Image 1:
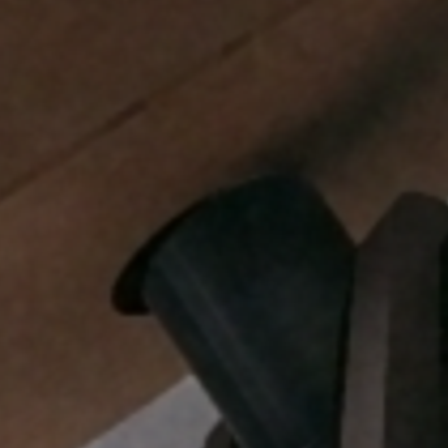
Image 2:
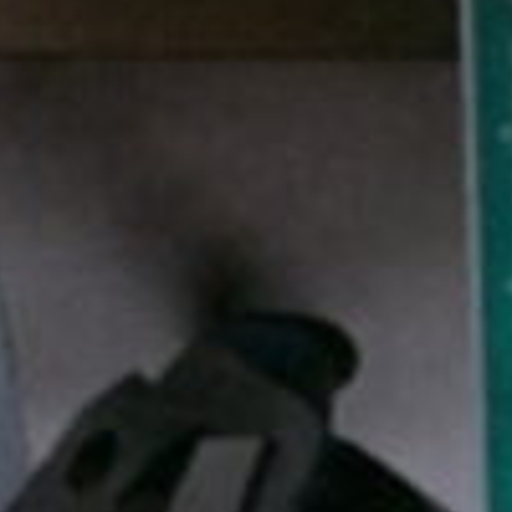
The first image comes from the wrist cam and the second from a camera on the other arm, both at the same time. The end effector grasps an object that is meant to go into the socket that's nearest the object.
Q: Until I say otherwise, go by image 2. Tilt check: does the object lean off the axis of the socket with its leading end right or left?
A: Right

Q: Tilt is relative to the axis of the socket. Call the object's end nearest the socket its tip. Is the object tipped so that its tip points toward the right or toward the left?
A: Its tip points toward the right.
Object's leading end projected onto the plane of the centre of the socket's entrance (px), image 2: (261, 353)
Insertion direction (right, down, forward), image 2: [-0.09, -0.73, 0.67]
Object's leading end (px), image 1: (229, 242)
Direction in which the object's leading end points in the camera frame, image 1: [-0.51, -0.61, 0.60]
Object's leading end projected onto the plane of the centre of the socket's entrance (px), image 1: (218, 226)
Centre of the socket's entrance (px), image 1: (204, 245)

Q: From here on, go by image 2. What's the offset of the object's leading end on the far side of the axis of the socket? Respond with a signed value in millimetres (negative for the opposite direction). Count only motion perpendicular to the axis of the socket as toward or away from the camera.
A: -2

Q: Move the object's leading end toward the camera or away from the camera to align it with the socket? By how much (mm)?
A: Away, 2 mm
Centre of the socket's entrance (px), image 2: (278, 361)
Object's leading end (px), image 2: (261, 365)

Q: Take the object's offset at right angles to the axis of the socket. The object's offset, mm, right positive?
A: -2 mm

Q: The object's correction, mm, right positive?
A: 2 mm
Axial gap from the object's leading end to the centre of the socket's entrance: 2 mm

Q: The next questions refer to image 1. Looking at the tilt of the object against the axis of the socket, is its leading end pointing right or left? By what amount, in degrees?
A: Right, 0.3°

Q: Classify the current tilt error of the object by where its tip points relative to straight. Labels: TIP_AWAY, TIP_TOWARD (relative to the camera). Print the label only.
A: TIP_AWAY

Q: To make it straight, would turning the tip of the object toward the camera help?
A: Yes
